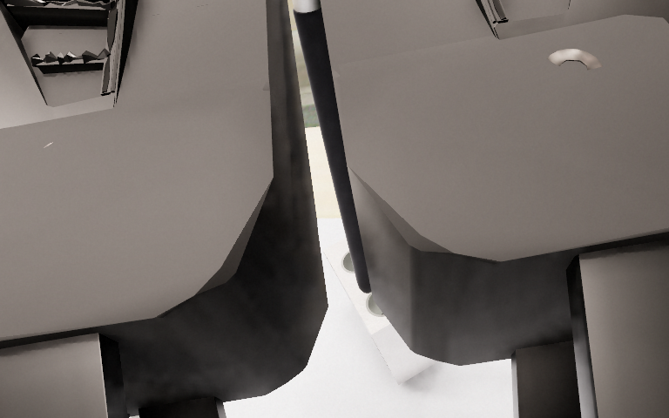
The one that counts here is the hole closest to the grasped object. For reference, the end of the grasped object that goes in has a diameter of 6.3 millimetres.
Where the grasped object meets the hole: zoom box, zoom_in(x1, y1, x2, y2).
zoom_in(320, 240, 430, 350)
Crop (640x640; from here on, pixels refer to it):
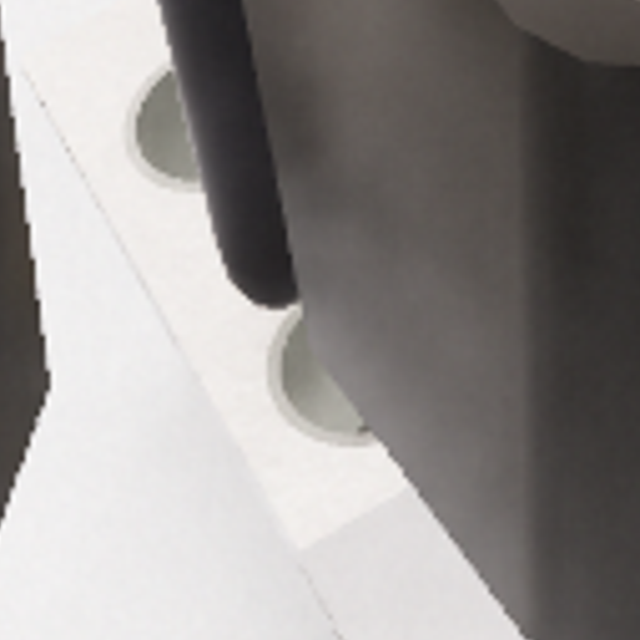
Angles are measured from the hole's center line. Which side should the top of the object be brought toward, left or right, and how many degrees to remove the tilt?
Left, 9°
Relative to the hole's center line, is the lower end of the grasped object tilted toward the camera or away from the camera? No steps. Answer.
Away
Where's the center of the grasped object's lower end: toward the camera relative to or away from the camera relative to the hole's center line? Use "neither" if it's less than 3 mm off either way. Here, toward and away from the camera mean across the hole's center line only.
Away
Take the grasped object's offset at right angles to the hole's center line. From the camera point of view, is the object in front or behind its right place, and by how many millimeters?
Behind, 4.8 mm
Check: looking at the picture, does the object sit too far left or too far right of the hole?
Too far left
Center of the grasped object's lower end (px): [279, 290]
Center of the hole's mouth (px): [365, 356]
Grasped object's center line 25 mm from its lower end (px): [223, 14]
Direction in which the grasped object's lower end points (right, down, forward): [0.16, 0.69, 0.70]
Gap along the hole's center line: 2.8 mm
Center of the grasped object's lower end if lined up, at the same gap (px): [352, 329]
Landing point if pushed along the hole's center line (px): [292, 317]
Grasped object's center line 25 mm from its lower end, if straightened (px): [147, 24]
